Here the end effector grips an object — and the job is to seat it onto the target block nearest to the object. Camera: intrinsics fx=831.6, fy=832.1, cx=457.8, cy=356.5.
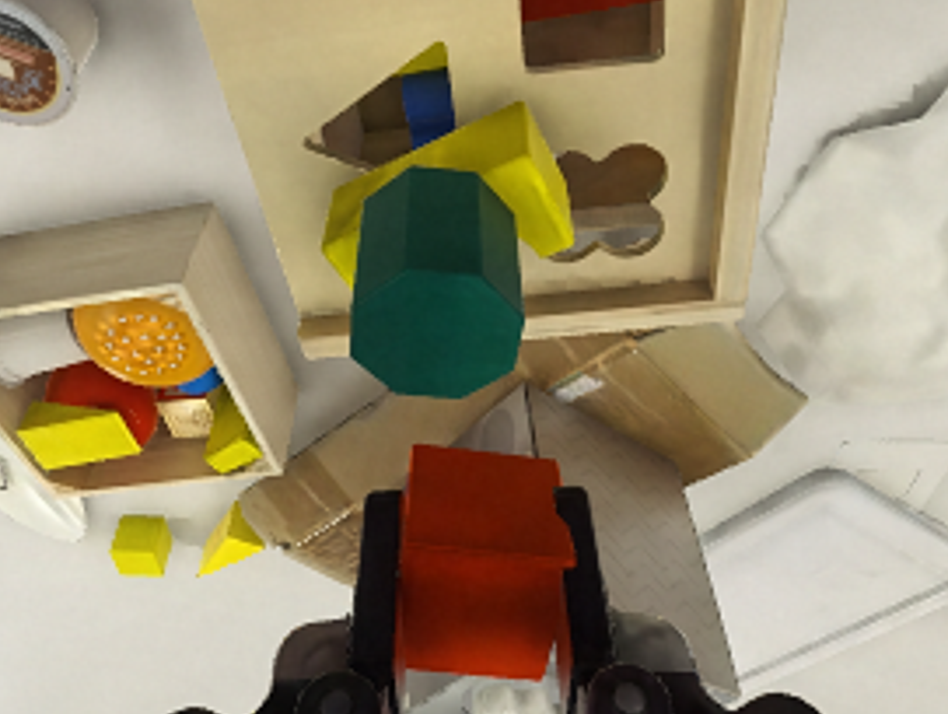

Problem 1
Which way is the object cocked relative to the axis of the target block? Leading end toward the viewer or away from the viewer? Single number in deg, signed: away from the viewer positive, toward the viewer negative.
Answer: +14
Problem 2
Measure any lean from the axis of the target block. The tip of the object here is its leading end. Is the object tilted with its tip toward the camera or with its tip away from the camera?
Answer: It's tilted 14° with its tip away from the camera.
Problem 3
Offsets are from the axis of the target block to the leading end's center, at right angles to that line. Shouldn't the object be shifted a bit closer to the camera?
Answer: Yes
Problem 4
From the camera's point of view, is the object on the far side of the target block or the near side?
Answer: The far side
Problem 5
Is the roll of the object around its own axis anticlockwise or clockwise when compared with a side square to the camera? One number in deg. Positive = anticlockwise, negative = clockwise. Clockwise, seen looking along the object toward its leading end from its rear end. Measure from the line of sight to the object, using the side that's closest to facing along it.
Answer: -10
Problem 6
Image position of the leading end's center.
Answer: (474, 508)
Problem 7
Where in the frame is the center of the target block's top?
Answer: (435, 340)
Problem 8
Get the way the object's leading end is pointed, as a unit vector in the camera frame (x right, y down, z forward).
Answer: [-0.01, -0.50, 0.86]
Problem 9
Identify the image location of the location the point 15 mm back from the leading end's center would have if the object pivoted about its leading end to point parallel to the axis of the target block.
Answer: (474, 574)
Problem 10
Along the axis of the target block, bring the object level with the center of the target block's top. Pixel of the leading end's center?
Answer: (473, 382)
